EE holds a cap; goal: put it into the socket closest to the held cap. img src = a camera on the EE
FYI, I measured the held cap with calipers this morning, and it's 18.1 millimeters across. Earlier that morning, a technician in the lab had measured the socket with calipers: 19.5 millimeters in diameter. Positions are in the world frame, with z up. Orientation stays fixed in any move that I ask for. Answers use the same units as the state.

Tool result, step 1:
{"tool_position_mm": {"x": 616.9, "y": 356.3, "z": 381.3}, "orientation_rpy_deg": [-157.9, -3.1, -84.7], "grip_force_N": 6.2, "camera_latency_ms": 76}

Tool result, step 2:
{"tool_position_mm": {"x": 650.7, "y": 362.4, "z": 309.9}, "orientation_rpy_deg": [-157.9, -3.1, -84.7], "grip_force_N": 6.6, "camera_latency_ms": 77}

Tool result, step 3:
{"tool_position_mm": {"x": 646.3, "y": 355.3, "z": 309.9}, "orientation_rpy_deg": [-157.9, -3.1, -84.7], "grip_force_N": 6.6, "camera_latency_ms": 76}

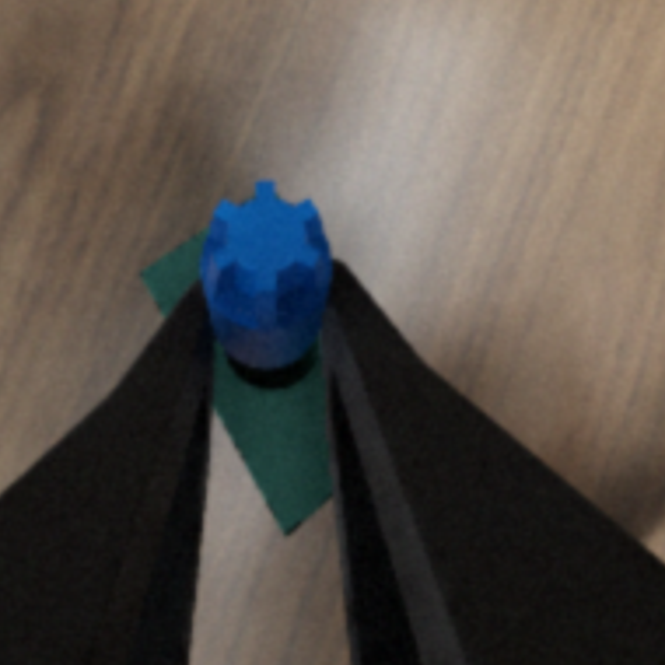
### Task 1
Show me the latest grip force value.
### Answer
6.6 N

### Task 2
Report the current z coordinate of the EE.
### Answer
309.9

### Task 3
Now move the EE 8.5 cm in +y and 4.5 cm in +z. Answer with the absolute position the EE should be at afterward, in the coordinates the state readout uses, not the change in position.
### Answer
{"x": 646.3, "y": 440.3, "z": 354.9}
